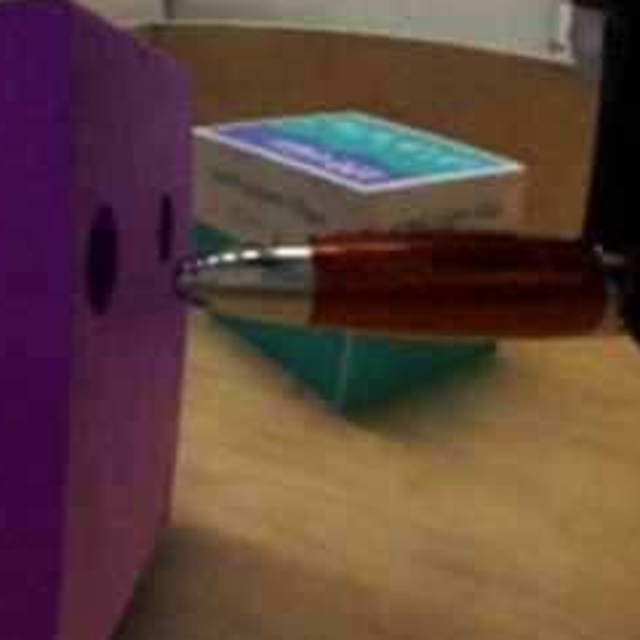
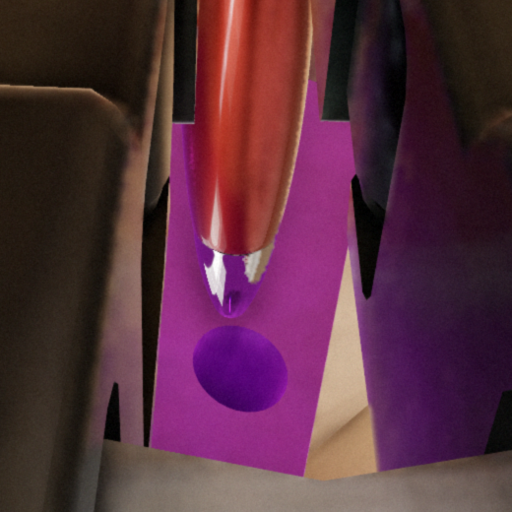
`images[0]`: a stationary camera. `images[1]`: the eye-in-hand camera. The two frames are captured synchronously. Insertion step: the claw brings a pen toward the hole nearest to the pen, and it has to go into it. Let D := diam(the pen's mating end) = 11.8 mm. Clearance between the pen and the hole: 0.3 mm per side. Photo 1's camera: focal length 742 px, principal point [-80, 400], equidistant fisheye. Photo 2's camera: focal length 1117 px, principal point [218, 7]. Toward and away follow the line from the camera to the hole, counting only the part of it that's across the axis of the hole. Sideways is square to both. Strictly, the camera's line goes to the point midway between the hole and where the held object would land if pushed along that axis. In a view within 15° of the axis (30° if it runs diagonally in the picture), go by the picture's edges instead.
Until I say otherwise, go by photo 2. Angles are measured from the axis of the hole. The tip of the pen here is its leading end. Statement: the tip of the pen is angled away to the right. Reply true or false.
true

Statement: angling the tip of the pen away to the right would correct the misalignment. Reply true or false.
false

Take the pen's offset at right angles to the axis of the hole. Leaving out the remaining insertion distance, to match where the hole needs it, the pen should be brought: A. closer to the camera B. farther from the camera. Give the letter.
A

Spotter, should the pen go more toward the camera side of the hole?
Yes

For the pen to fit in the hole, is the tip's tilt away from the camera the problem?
Yes

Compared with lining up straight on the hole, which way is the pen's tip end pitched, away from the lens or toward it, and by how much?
Away from the lens, 5°

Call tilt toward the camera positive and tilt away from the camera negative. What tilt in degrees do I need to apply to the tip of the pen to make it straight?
+5°

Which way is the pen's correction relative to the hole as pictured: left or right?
Right

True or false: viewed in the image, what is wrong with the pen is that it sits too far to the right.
False
